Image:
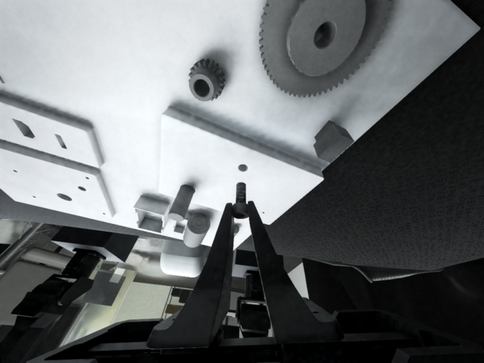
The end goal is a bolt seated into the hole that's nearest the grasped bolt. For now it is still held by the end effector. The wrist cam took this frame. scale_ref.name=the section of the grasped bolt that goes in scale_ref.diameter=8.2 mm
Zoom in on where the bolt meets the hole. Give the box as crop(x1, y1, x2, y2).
crop(210, 140, 310, 240)
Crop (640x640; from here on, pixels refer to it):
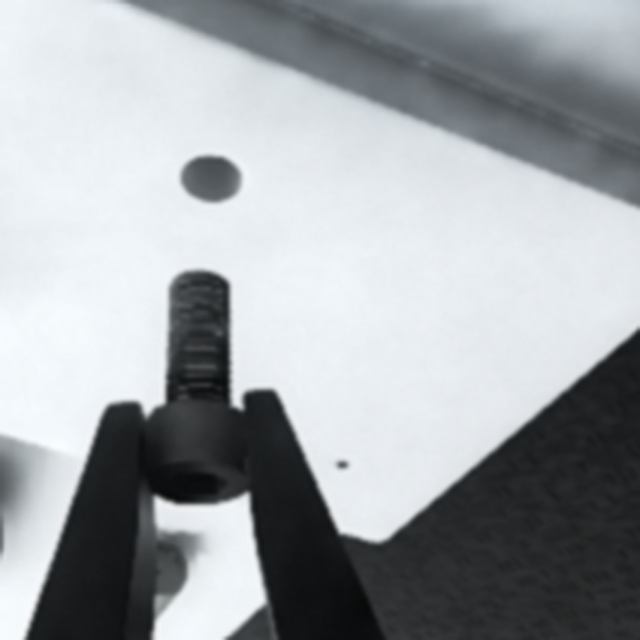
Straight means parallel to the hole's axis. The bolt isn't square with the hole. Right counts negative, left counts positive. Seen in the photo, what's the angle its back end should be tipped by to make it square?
5°
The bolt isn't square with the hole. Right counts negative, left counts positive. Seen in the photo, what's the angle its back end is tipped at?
-5°
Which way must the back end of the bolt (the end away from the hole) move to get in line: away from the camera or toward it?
Toward it
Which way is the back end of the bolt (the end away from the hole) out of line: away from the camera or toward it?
Away from the camera
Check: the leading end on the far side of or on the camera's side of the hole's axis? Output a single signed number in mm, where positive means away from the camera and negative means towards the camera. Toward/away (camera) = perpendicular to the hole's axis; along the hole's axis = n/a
0
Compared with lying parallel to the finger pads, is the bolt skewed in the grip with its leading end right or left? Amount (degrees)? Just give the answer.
Right, 3°
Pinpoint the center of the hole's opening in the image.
(211, 179)
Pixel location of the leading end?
(199, 285)
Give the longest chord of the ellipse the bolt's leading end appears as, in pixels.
61 px
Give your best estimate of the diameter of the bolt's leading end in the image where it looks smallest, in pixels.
35 px
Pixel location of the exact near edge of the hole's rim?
(214, 156)
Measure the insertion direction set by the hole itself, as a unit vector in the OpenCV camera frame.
[0.08, -0.73, 0.68]
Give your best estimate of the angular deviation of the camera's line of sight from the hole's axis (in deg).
42°
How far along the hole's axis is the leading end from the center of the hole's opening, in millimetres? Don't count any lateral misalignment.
21 mm
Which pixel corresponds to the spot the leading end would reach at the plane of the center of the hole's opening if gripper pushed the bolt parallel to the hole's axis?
(212, 179)
